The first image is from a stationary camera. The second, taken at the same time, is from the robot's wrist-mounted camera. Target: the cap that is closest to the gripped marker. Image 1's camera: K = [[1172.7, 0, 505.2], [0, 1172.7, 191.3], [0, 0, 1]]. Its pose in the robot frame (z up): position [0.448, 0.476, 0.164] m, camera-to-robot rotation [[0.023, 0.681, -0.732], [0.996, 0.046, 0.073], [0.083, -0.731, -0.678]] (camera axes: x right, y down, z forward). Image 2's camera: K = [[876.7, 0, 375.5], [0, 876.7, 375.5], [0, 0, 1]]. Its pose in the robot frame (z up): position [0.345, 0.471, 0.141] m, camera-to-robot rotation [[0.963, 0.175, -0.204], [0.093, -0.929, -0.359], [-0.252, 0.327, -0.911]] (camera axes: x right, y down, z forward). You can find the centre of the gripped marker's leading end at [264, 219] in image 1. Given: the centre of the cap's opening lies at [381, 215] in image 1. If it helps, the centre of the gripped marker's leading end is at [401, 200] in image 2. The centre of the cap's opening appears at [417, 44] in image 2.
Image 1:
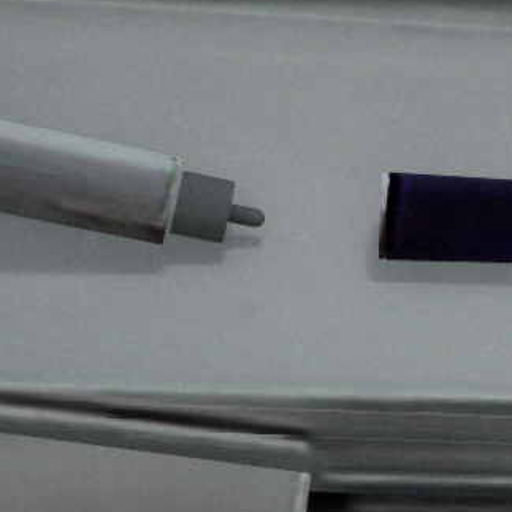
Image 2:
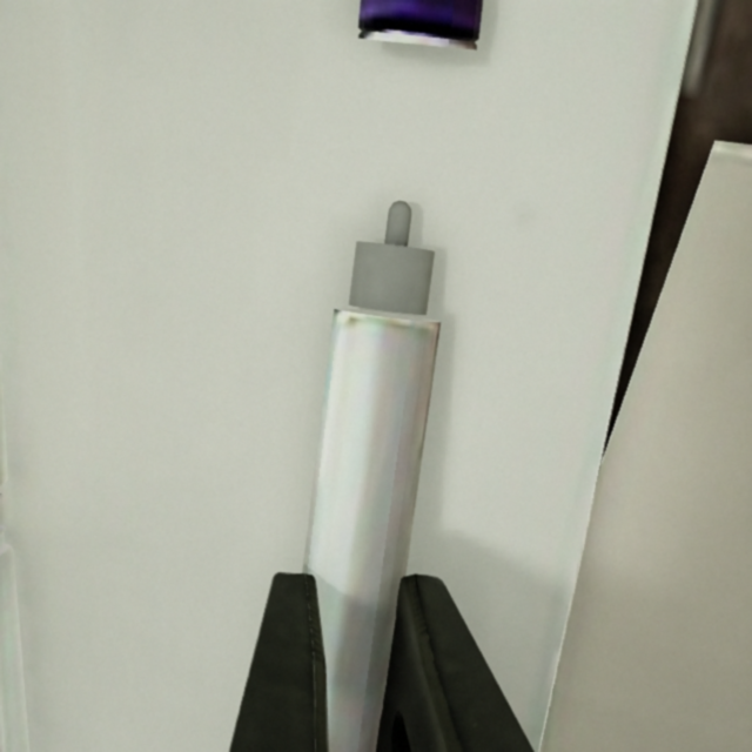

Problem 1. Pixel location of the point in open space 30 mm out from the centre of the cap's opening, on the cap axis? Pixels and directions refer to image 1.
[173, 206]
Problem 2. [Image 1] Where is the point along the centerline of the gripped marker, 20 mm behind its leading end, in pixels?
[125, 191]
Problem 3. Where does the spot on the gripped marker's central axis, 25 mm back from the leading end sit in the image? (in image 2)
[374, 411]
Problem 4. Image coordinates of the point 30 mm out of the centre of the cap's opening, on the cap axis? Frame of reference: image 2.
[389, 312]
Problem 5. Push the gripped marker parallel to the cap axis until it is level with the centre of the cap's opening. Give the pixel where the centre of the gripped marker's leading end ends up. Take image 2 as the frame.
[417, 44]
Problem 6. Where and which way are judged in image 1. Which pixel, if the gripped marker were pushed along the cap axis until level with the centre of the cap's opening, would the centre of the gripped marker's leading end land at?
[381, 225]
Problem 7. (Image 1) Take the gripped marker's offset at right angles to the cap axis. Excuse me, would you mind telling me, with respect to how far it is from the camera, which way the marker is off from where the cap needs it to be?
Too far from the camera
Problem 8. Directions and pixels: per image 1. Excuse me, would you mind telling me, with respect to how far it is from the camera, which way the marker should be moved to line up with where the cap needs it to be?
Nearer the camera
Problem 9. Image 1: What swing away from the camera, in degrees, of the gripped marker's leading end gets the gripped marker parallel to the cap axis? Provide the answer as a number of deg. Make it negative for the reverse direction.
-11
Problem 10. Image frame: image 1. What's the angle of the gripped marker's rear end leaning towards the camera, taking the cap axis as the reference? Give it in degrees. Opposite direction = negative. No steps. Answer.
11
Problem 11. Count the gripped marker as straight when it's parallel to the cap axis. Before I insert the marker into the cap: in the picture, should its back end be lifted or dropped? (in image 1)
Dropped
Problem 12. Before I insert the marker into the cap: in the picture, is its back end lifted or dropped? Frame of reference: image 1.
Lifted
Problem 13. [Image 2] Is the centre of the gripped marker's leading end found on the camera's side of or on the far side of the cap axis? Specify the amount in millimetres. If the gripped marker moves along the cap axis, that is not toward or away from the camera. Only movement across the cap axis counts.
2.4 mm to the far side
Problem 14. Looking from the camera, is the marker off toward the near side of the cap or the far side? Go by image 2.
Far side
